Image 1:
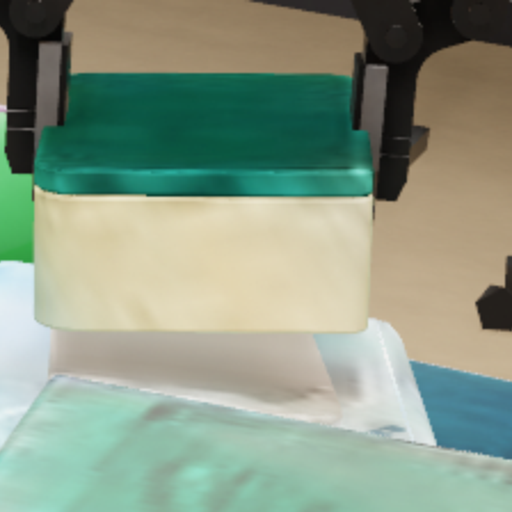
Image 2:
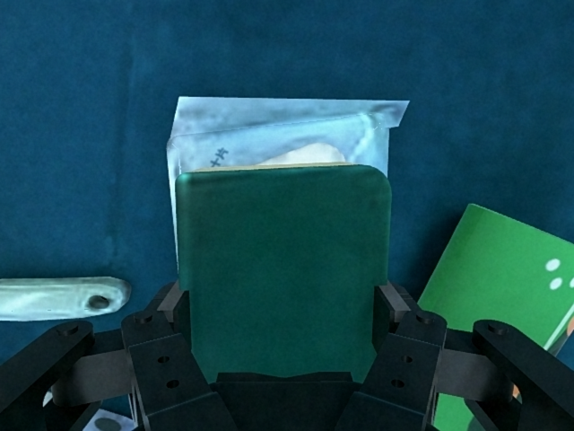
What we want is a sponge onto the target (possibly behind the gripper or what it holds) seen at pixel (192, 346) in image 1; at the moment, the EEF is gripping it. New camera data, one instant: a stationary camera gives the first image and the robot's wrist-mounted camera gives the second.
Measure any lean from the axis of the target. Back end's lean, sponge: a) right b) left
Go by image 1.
b
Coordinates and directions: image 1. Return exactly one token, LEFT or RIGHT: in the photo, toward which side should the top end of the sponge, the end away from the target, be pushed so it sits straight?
RIGHT
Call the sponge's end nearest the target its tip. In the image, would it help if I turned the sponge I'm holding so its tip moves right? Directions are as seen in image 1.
No
